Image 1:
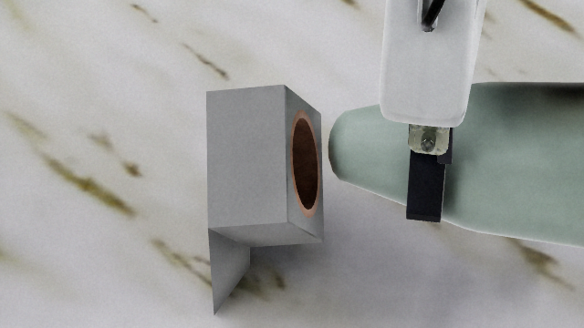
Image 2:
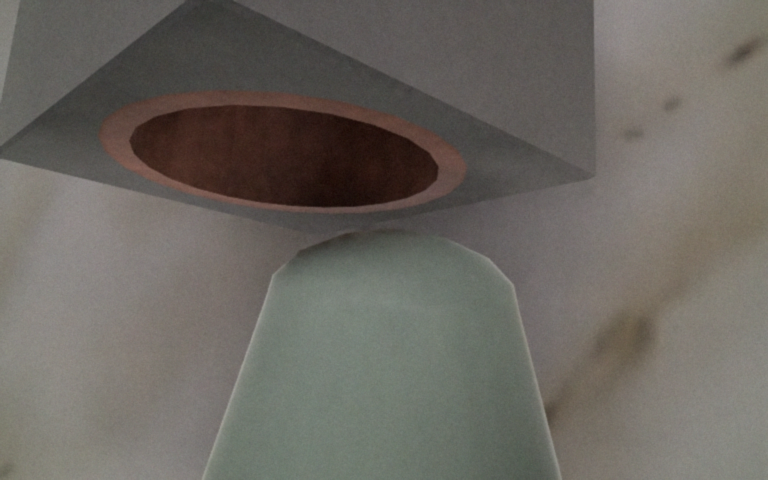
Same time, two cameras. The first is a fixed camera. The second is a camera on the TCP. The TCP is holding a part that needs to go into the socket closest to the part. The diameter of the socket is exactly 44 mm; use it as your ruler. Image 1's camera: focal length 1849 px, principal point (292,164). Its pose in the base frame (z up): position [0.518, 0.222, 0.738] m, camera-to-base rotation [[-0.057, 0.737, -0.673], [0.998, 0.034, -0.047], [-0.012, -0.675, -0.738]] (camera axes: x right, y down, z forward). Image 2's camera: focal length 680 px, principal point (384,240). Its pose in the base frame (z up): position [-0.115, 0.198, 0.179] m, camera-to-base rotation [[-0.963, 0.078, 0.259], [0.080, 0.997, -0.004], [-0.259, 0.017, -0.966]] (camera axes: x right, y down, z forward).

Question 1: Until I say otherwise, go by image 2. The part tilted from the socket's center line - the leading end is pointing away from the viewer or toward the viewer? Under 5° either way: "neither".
Toward
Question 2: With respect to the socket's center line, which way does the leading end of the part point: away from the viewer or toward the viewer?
Toward
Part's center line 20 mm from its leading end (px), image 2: (389,368)
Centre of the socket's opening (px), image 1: (305,163)
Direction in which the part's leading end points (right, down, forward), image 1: [-0.98, -0.08, 0.18]
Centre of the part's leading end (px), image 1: (328,144)
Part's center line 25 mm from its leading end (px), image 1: (379,148)
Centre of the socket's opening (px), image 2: (288,167)
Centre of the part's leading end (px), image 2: (397,229)
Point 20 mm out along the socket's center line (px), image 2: (276,302)
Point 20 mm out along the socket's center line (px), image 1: (345,160)
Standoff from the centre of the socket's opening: 9 mm
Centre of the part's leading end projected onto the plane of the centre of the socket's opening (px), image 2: (399,173)
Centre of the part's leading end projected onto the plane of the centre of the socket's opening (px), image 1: (311,145)
